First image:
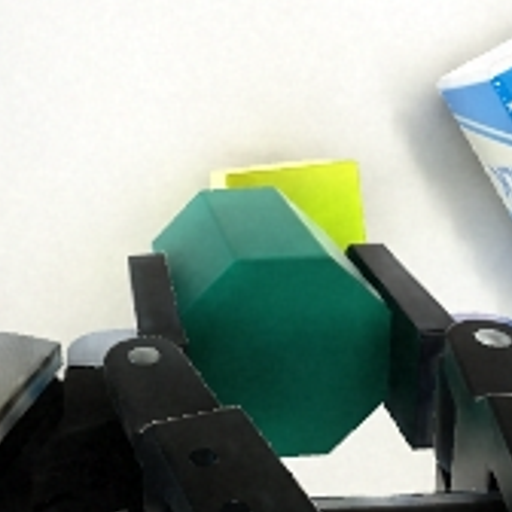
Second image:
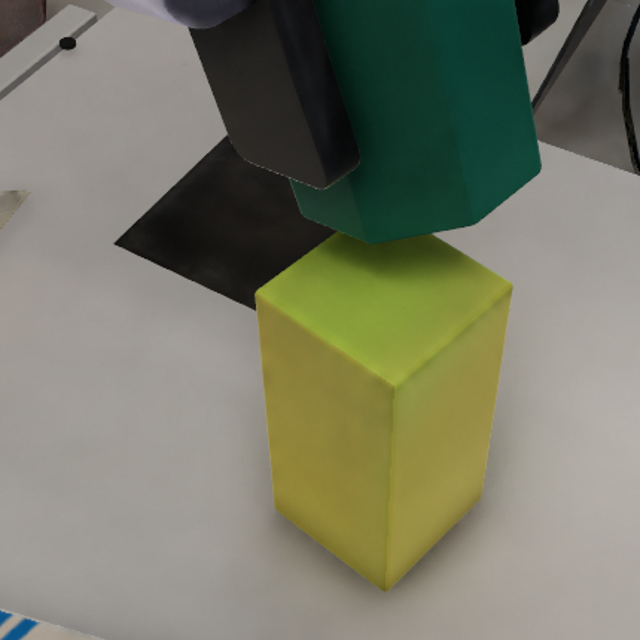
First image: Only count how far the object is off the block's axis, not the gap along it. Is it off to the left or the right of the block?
left
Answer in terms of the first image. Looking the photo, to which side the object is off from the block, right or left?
Left
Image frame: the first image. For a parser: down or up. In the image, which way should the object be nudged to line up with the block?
up
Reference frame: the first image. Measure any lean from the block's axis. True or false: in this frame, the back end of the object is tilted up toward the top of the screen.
False
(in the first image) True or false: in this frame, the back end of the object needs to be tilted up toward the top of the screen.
True
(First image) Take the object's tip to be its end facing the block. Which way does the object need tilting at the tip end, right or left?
Right
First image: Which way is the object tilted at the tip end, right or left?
Left
